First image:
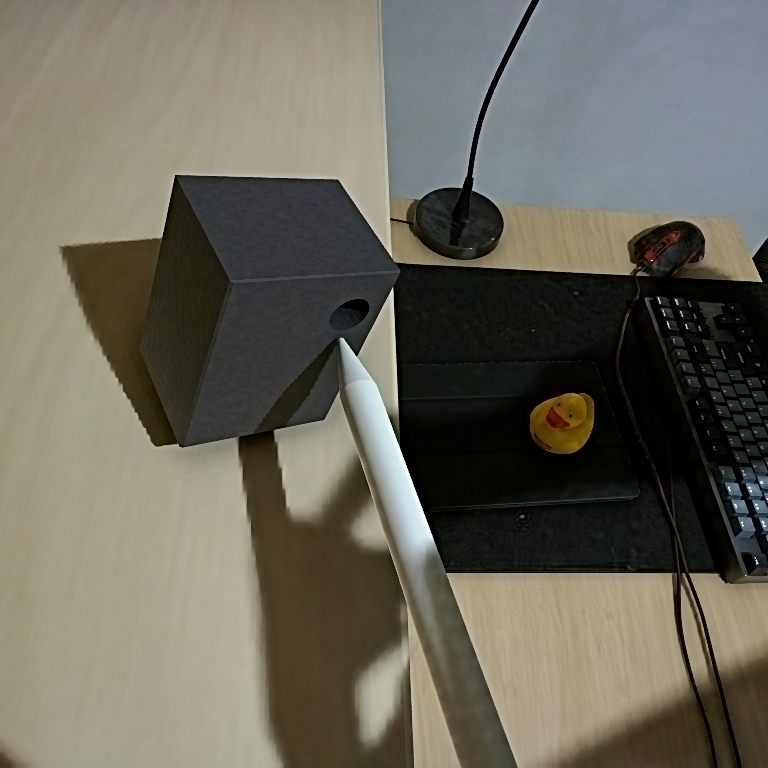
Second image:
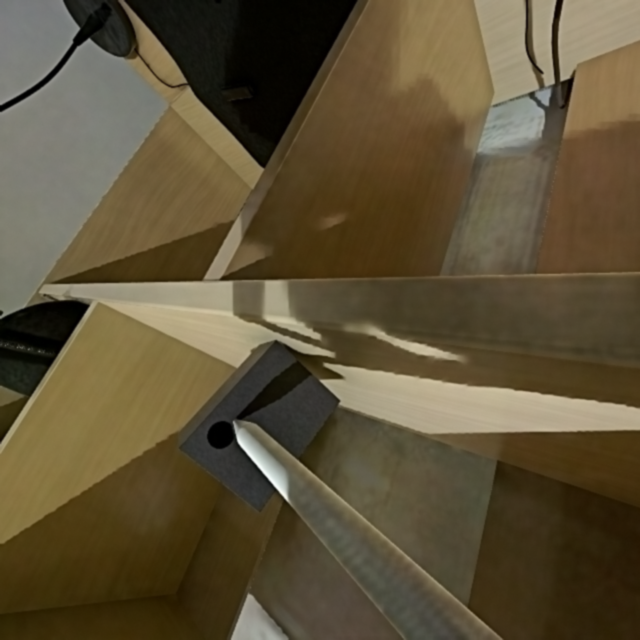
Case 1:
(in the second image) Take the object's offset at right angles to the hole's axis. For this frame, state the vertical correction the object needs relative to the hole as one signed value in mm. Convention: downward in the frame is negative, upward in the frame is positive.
-5.2 mm
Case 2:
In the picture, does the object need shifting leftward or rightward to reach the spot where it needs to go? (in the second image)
It needs shifting leftward.
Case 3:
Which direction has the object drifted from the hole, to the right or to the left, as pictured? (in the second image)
It has drifted to the right.
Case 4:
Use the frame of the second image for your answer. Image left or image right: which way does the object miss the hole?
Image right
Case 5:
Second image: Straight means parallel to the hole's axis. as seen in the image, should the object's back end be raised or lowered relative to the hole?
it should be raised.
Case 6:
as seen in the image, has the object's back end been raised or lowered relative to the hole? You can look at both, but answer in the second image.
it's been lowered.
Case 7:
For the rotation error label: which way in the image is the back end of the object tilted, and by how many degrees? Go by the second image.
Right, 8°
